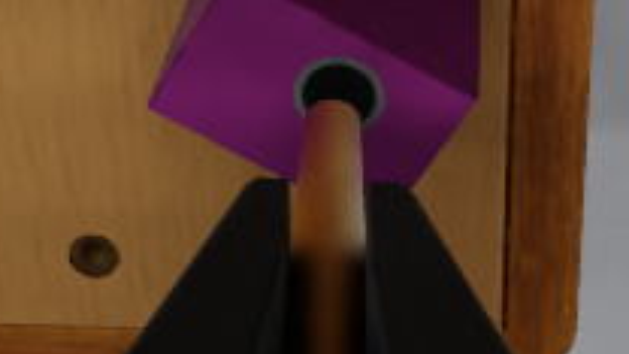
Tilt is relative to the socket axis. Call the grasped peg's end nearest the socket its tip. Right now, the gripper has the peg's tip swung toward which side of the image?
Left
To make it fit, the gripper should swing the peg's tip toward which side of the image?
Right
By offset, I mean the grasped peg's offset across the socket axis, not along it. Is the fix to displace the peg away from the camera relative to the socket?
Yes
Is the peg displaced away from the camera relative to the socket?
No
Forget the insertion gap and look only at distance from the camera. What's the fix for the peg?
Move it away from the camera.
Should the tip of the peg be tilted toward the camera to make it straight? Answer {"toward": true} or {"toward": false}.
{"toward": false}
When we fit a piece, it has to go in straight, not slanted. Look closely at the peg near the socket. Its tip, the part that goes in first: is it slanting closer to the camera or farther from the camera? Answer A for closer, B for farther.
A
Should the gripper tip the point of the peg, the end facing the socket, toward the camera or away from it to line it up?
Away from it
